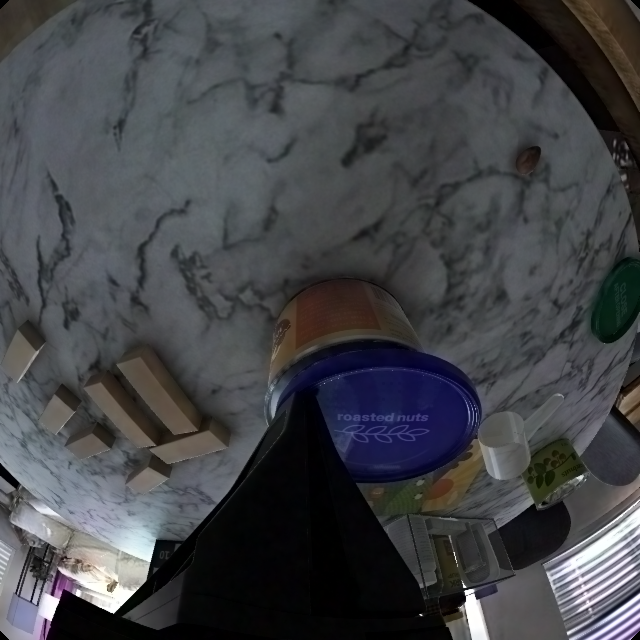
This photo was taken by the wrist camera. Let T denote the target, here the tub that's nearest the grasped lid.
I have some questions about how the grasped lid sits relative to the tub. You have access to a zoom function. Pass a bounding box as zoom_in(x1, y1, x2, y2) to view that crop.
zoom_in(210, 210, 580, 580)
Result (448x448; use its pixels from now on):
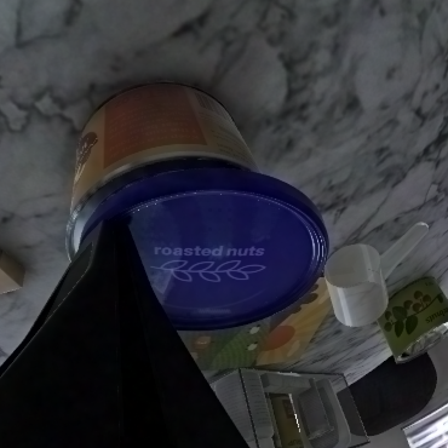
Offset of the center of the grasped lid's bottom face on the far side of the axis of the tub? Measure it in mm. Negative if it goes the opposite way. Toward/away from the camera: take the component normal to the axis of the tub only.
-4
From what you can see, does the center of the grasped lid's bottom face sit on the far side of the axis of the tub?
no
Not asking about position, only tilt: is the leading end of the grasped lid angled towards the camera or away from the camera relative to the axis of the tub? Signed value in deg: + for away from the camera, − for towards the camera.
-2
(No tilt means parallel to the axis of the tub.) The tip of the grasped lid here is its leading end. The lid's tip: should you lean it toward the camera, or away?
away
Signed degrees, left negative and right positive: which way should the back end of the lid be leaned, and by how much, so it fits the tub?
+9°
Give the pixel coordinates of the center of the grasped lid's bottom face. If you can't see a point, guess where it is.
[204, 261]
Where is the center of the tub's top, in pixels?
[176, 246]
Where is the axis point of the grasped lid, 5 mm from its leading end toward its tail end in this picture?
[204, 273]
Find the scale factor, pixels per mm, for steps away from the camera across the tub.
1.7
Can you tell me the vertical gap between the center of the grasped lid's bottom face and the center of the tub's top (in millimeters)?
13 mm
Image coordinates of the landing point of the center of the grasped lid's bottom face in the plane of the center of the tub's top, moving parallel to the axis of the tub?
[197, 235]
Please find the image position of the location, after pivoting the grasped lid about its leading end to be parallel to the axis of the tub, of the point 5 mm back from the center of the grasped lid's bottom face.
[206, 272]
